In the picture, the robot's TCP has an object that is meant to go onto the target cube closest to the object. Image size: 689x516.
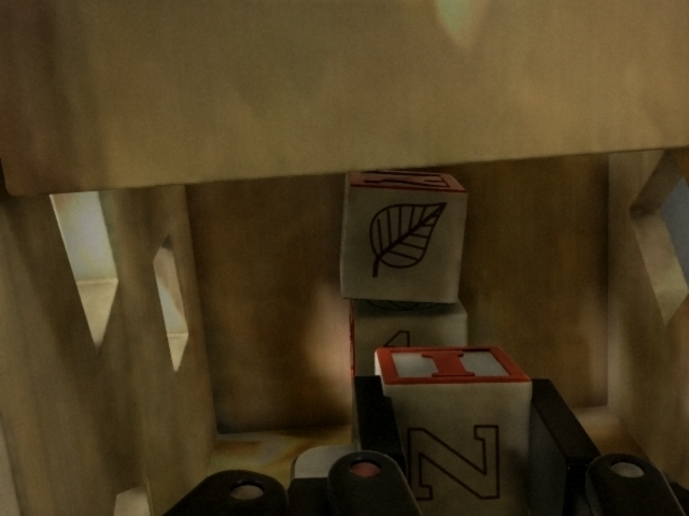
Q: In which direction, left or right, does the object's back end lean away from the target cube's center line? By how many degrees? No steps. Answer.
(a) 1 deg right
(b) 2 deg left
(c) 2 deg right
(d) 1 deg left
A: c

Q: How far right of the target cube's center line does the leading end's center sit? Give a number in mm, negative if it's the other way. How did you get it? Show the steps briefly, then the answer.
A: Leading end at [437, 409], target cube at [410, 369]
Gap along the axis ≈ 23.2 mm
Pushed straight on, it lands at [426, 371]
Its miss has a component of 14.2 px right
Scale that way ≈ 3.79 px/mm
Offset = 14.2 / 3.79 = 3.7 mm
So: 3.7

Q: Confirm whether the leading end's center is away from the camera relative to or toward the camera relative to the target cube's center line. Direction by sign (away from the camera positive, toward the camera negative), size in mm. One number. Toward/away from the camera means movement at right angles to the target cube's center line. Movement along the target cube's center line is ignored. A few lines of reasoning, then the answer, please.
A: Leading end at [437, 409], target cube at [410, 369]
Gap along the axis ≈ 23.2 mm
Pushed straight on, it lands at [426, 371]
Its miss has a component of 5.8 px away from the camera
Scale that way ≈ 3.52 px/mm
Offset = 5.8 / 3.52 = 1.6 mm
So: 1.6

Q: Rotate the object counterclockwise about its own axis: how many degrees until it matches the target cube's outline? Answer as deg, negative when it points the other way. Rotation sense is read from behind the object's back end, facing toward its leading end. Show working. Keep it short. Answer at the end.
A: Across its leading end, its midline runs from [375, 410] to [499, 408]
Matched to the target cube, that would run from [375, 411] to [499, 407]
So it's rolled about 1° clockwise
So: 1

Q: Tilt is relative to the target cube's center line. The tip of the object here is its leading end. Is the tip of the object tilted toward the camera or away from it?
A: away
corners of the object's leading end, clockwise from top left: [374, 346], [500, 344], [498, 471], [375, 473]
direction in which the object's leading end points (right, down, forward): [-0.03, -0.13, 0.99]
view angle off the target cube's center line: 23 deg
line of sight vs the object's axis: 20 deg
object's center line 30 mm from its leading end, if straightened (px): [456, 474]
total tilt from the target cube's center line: 7 deg
